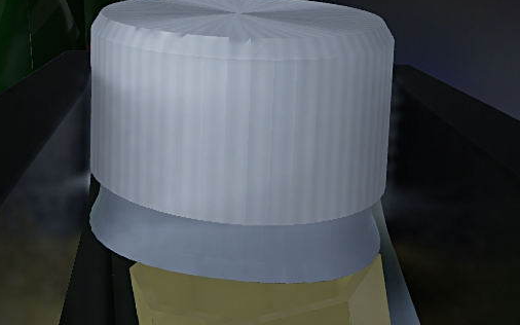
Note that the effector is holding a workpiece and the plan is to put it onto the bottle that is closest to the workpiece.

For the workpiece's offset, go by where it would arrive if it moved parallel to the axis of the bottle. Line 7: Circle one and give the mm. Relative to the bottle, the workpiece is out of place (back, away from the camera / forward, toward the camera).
Back, away from the camera, 3 mm
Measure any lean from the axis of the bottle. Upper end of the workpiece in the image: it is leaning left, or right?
right
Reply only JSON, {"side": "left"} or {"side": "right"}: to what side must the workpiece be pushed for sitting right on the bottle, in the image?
{"side": "right"}
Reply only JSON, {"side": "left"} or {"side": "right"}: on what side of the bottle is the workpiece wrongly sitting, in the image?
{"side": "left"}
